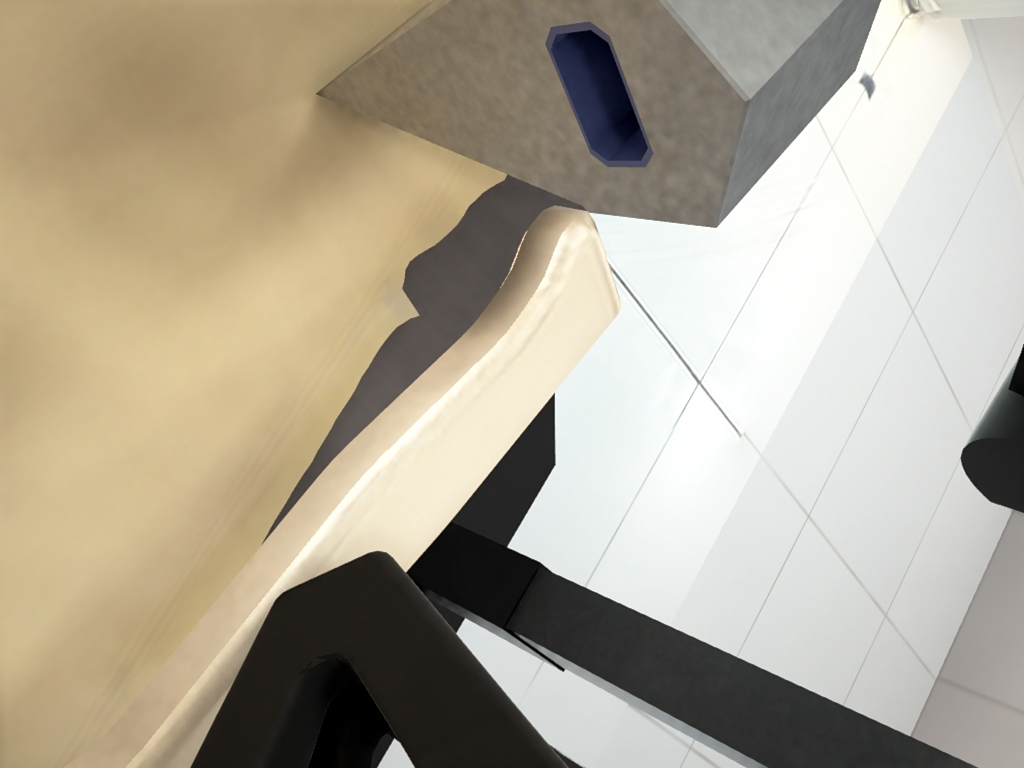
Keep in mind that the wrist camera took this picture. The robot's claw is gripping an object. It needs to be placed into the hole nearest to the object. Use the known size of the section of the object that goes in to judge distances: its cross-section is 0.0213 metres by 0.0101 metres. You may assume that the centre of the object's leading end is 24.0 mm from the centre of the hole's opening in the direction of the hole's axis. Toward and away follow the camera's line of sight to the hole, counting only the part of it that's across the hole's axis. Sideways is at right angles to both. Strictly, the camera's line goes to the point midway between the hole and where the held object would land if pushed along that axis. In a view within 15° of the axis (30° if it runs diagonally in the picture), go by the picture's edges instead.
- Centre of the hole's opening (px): (599, 99)
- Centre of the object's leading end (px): (590, 253)
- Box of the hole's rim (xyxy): [550, 29, 647, 160]
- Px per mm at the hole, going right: 6.4
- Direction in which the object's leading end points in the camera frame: [0.60, -0.70, 0.40]
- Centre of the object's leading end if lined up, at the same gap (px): (505, 189)
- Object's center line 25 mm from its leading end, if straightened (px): (482, 367)
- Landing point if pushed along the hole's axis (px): (681, 158)

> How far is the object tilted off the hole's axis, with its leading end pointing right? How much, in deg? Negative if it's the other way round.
-1.9

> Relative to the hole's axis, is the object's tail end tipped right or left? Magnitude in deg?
1.9° right

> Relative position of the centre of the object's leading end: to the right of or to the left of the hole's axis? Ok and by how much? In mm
16 mm right

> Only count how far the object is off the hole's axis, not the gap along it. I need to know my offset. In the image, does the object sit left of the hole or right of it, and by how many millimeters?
Right of it, 16 mm

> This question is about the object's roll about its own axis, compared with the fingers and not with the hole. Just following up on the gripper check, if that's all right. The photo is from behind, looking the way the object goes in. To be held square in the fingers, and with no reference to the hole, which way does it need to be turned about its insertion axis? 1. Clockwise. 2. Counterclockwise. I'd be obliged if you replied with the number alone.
2

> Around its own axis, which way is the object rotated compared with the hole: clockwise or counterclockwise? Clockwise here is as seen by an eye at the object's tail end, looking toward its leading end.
Clockwise
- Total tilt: 1.9°
